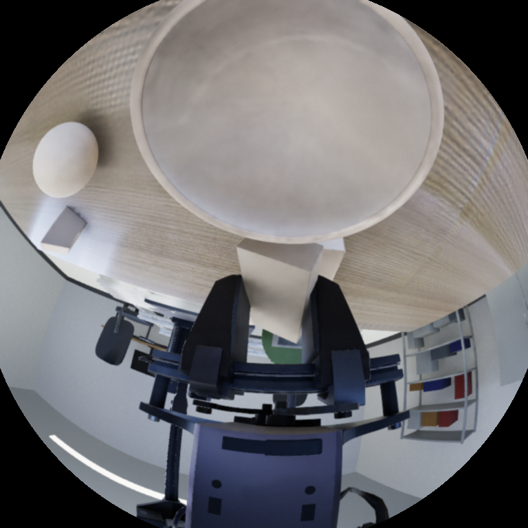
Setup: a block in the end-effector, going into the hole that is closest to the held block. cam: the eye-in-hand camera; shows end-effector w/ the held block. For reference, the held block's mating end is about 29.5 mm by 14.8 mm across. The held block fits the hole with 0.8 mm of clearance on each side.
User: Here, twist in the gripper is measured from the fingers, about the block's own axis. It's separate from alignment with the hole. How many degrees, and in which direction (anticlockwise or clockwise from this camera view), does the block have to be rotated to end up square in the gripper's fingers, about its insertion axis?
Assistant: 25.9°, anticlockwise
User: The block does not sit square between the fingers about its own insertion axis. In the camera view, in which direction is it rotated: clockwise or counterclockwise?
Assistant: Clockwise
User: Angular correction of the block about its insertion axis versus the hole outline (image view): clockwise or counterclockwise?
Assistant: counterclockwise
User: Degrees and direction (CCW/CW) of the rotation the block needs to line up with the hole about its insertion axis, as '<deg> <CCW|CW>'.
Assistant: 21.3 CCW
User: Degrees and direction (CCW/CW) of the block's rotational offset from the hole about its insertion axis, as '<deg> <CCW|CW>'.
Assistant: 21.3 CW
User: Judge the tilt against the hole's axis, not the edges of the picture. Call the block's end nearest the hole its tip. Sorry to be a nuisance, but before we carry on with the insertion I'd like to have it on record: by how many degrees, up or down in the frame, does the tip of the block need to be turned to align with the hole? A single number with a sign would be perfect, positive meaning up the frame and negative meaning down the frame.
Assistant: +11.6°
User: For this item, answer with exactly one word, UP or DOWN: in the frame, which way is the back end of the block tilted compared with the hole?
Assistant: UP
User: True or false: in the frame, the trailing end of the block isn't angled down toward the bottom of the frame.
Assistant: True
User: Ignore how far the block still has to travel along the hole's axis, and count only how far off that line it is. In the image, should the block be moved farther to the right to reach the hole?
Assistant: Yes
